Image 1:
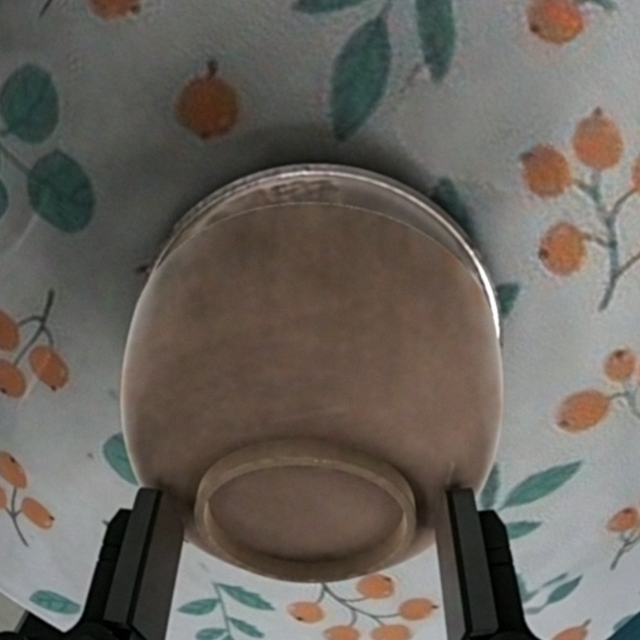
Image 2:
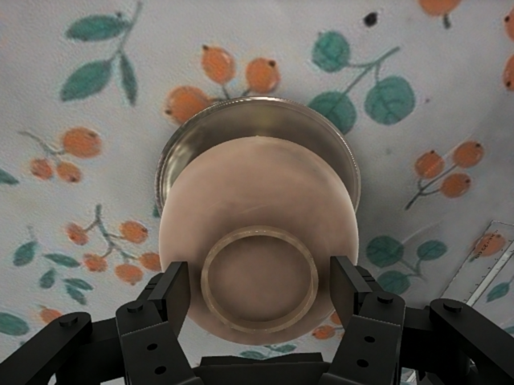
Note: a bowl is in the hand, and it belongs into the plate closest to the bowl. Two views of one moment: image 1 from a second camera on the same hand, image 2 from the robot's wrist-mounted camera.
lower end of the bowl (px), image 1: (313, 378)
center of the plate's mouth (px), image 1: (316, 358)
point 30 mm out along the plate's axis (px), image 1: (313, 396)
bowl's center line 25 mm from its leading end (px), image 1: (309, 433)
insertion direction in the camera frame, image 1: [0.00, -0.23, 0.97]
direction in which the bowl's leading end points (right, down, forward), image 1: [0.00, -0.44, 0.90]
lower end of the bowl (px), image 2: (258, 232)
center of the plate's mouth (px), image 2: (257, 200)
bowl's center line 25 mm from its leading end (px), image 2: (258, 250)
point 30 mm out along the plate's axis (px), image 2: (258, 225)
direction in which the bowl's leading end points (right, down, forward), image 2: [0.00, -0.28, 0.96]
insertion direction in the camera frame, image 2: [-0.01, -0.49, 0.87]
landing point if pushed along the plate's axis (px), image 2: (257, 207)
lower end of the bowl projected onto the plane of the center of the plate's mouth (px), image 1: (316, 343)
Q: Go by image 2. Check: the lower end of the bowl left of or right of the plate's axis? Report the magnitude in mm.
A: 0.1 mm left
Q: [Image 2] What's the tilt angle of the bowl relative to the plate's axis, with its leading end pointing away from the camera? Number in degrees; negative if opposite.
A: 13
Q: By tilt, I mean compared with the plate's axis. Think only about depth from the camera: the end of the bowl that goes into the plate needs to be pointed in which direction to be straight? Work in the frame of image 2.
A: Toward the camera
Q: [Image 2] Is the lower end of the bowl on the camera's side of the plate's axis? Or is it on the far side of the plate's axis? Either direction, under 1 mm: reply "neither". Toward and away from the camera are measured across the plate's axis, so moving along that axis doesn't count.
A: far side
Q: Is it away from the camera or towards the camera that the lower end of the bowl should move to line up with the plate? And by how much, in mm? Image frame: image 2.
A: 6.0 mm towards
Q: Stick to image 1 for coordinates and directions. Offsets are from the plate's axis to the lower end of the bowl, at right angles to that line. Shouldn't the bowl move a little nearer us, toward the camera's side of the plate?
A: No
